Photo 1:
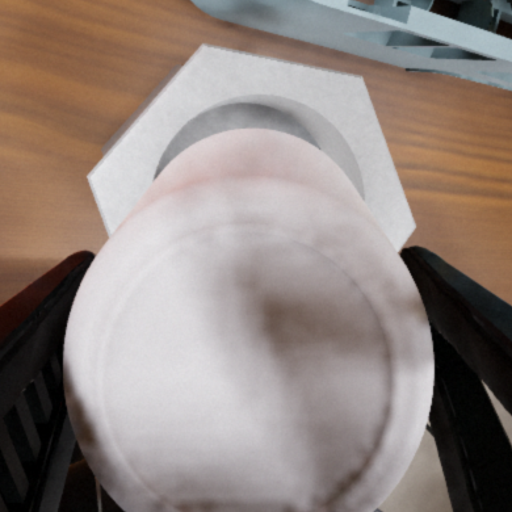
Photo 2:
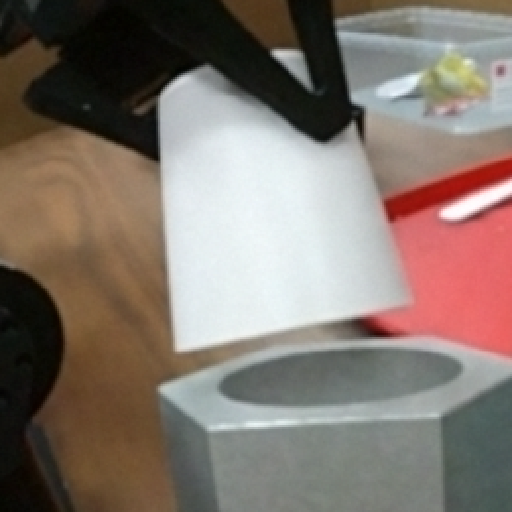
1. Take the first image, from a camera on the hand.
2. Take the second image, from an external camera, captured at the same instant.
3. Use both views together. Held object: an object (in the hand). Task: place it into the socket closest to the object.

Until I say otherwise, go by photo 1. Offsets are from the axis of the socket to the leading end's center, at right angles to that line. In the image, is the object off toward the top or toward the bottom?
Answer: Bottom
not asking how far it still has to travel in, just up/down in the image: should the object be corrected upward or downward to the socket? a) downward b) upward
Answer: b
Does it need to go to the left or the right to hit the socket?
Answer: right
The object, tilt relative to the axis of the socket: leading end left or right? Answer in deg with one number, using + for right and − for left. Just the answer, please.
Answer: 11
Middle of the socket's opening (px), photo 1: (261, 203)
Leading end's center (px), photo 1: (252, 245)
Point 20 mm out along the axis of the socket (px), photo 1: (273, 211)
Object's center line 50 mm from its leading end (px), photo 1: (250, 296)
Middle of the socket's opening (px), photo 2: (339, 372)
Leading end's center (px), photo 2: (295, 328)
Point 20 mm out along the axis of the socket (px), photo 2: (334, 312)
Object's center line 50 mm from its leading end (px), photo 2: (265, 177)
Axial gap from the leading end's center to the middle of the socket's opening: 16.0 mm
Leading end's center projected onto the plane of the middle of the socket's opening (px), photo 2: (299, 376)
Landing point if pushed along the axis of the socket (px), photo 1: (244, 235)
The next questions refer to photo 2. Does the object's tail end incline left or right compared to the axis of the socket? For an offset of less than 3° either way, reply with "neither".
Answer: Left
